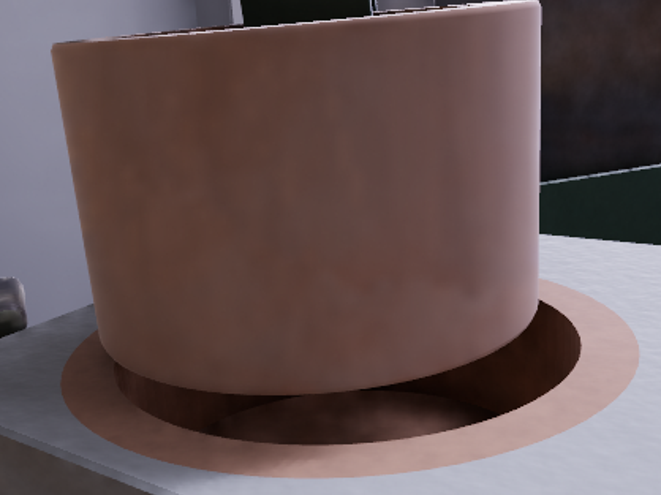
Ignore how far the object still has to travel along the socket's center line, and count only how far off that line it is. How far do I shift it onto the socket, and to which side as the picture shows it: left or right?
4.4 mm to the right
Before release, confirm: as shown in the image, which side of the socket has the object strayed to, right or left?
Left
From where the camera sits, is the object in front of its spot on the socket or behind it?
behind
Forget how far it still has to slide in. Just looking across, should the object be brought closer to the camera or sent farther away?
closer
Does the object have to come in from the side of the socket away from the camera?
Yes
